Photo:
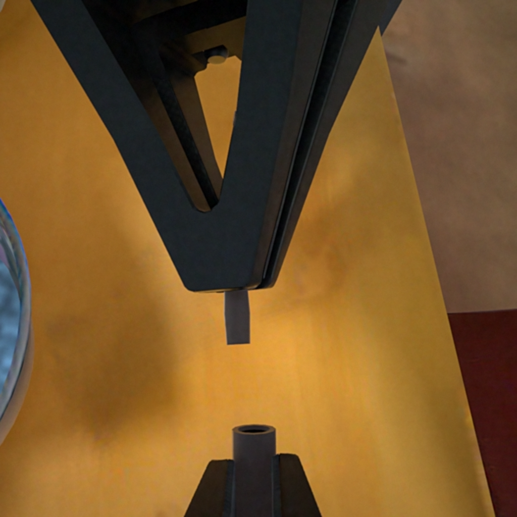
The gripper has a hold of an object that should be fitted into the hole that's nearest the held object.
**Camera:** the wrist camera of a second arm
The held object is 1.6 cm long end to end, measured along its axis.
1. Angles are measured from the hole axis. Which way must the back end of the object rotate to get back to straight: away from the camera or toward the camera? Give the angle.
Toward the camera, 4°
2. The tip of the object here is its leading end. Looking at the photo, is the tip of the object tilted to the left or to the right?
To the right.
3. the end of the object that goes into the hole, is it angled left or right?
right
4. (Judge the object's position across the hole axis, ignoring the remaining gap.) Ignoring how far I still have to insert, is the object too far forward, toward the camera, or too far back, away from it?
It's too far forward.
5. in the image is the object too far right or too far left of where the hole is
too far left
